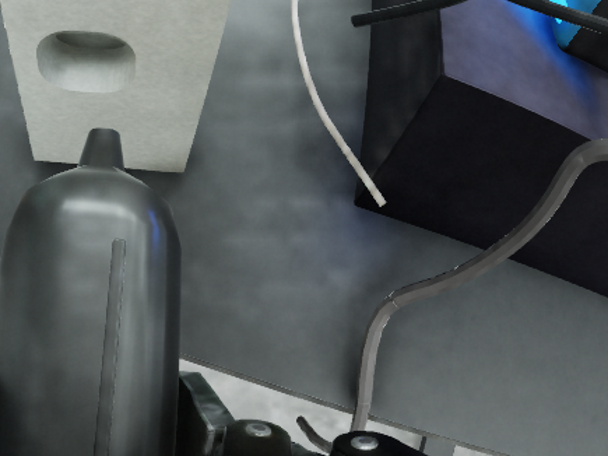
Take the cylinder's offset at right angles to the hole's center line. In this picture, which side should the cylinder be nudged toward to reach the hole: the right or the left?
It should be nudged toward the left.
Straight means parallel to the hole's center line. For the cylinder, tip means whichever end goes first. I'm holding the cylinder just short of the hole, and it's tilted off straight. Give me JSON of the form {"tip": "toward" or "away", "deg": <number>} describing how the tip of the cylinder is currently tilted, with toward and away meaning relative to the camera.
{"tip": "away", "deg": 2.8}
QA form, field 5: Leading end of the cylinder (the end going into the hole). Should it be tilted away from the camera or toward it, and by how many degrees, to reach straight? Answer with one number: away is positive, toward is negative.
-2.8°
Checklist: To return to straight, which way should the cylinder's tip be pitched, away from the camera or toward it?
The tip should be pitched 2.8° toward the camera.
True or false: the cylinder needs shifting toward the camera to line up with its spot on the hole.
False
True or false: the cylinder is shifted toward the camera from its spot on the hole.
True
